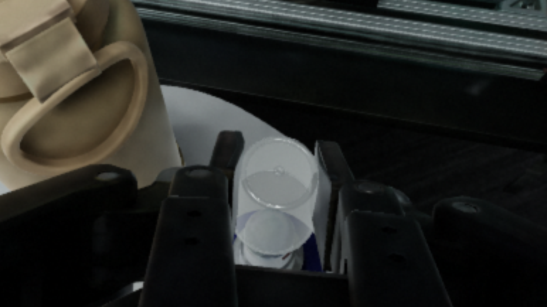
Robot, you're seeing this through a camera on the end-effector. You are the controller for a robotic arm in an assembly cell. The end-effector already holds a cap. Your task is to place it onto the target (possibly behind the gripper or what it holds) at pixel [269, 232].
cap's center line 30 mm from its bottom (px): (278, 175)
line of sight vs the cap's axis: 18.0°
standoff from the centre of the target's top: 18.3 mm
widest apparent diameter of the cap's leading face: 88 px
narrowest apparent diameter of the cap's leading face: 85 px
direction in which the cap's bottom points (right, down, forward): [-0.01, 0.52, 0.85]
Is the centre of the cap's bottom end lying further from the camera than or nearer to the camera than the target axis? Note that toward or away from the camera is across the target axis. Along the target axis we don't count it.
further
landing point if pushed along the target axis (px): (270, 227)
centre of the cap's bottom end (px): (272, 210)
